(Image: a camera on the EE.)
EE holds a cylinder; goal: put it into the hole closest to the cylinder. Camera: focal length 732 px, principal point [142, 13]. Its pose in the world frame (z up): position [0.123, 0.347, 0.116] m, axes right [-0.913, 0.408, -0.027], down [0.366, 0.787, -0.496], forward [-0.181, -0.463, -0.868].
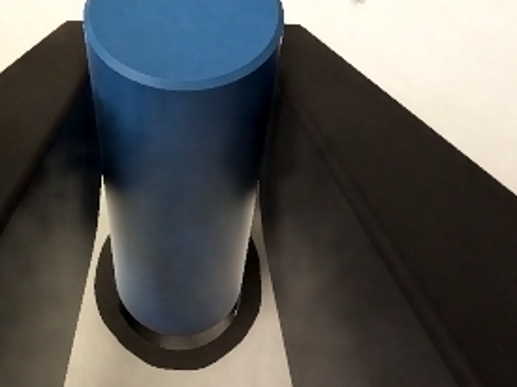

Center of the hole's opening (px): [178, 278]
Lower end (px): [178, 273]
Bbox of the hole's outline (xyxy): [113, 214, 243, 350]
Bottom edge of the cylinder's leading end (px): [180, 338]
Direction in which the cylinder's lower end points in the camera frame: [0.03, 0.69, 0.72]
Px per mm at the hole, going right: 7.6
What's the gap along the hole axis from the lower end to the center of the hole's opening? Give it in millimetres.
Hard to tell when looking along the axis: roughly 0 to 7 mm. A look from the side would help.
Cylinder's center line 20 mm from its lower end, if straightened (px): [181, 237]
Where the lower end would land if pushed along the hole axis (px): [178, 277]
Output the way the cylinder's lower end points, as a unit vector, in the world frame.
[0.10, 0.22, -0.97]
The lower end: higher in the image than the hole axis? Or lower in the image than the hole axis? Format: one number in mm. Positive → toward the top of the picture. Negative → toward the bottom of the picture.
0.1
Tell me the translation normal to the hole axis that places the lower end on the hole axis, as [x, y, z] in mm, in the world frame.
[0.1, 0.1, 0.0]
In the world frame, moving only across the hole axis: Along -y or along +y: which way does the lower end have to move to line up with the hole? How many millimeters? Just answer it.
0.1 mm +y
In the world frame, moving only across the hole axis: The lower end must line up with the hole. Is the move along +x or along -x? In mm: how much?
0.1 mm +x
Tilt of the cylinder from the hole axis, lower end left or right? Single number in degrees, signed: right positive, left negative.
0
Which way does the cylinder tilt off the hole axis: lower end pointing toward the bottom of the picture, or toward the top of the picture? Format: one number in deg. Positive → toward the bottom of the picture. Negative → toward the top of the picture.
14
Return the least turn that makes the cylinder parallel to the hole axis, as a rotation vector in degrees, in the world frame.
[-13, 6, 0]
